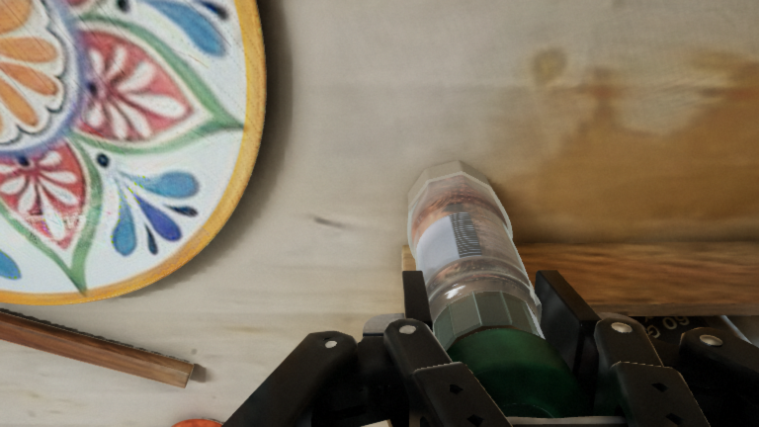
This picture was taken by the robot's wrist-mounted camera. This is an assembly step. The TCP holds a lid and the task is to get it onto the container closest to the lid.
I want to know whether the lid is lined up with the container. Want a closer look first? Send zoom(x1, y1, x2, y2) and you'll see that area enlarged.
zoom(410, 207, 630, 427)
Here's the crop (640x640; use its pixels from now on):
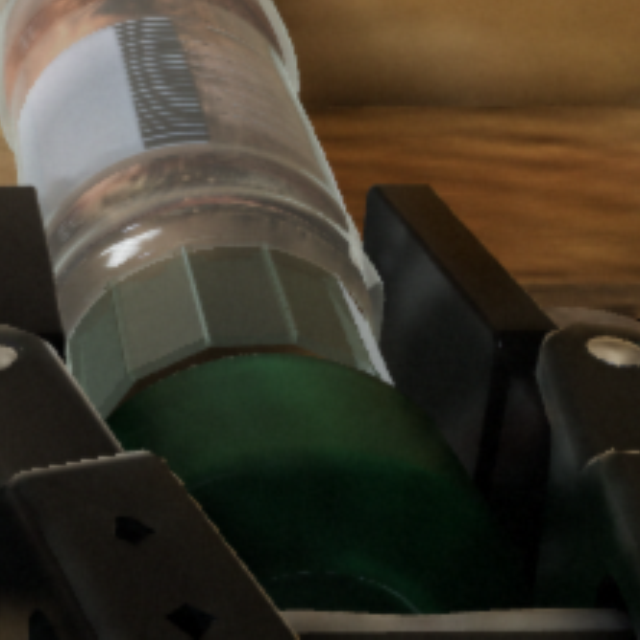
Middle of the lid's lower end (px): [258, 526]
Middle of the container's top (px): [241, 457]
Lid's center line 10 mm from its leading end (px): [281, 600]
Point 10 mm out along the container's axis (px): [262, 534]
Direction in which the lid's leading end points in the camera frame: [0.02, -0.33, 0.94]
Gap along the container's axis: 10.5 mm
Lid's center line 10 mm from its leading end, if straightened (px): [281, 613]
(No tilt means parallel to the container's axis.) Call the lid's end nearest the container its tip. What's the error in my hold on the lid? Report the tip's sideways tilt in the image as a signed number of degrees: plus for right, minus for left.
-2°
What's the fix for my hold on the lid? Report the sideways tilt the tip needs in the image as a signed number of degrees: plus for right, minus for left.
2°
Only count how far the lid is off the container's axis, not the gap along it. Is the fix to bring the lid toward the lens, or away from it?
Away from the lens, 1.8 mm.
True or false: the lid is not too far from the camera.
True
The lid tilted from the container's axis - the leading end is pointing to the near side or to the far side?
Far side
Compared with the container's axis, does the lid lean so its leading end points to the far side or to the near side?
Far side
